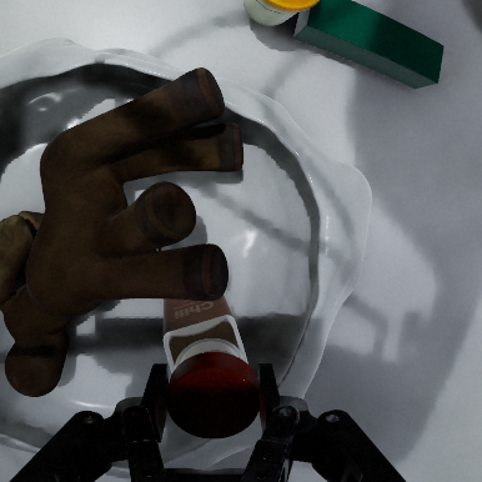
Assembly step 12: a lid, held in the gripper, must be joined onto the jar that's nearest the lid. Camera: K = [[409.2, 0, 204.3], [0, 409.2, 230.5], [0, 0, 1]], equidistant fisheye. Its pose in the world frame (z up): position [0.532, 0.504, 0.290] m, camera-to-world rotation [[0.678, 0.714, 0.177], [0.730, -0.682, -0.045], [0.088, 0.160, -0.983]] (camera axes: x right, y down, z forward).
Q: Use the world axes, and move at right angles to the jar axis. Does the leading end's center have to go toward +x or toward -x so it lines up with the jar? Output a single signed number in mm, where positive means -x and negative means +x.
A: 0

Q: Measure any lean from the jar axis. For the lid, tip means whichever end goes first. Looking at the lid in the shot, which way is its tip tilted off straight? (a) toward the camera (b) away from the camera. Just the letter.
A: a

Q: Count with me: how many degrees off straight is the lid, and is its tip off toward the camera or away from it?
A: 3 degrees, toward the camera.

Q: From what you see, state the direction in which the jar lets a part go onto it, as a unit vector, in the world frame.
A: [0.00, 0.00, -1.00]

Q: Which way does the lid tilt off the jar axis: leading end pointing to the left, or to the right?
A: Right

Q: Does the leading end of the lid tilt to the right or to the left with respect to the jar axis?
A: Right

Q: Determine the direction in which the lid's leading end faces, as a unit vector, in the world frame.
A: [0.03, 0.15, -0.99]
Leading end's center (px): [213, 388]
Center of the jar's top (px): [213, 382]
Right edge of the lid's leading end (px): [258, 382]
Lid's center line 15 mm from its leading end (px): [213, 406]
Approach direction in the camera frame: [-0.09, -0.16, 0.98]
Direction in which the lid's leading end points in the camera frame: [0.05, -0.24, 0.97]
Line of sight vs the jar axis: 31°
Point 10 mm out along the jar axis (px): [215, 393]
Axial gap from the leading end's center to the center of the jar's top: 6 mm
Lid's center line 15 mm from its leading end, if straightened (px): [217, 404]
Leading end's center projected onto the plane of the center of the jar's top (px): [212, 382]
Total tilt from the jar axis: 9°
